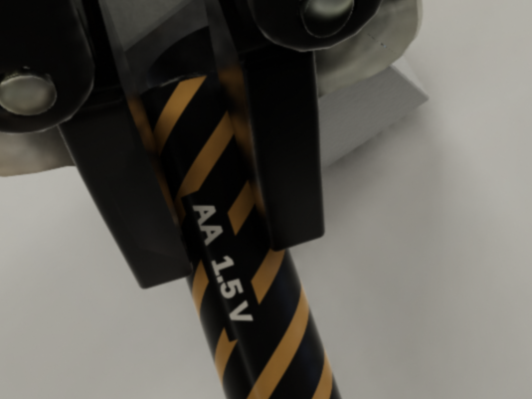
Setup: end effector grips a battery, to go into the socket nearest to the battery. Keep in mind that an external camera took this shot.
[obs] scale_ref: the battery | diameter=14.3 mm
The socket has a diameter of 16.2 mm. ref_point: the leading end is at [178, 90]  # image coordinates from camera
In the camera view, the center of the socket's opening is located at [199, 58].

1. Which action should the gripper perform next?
Tilt the battery's back end 10 degrees right and 8 degrees towards the camera, pivoting on its leading end. Shift the battery 4.7 mm right and 0.9 mm away from the camera. Then slide it straight in.
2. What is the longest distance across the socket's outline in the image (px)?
118
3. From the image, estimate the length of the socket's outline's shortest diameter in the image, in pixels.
49
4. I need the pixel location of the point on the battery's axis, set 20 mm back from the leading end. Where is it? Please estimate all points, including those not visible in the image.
[226, 229]
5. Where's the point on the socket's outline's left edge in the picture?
[148, 86]
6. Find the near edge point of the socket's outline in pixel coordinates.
[187, 34]
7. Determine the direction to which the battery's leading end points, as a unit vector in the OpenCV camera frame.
[-0.33, -0.94, 0.11]
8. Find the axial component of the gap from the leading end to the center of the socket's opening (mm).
3.1
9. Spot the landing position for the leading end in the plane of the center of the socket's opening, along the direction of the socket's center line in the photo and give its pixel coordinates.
[168, 72]
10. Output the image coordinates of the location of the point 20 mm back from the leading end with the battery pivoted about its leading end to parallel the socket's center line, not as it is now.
[247, 216]
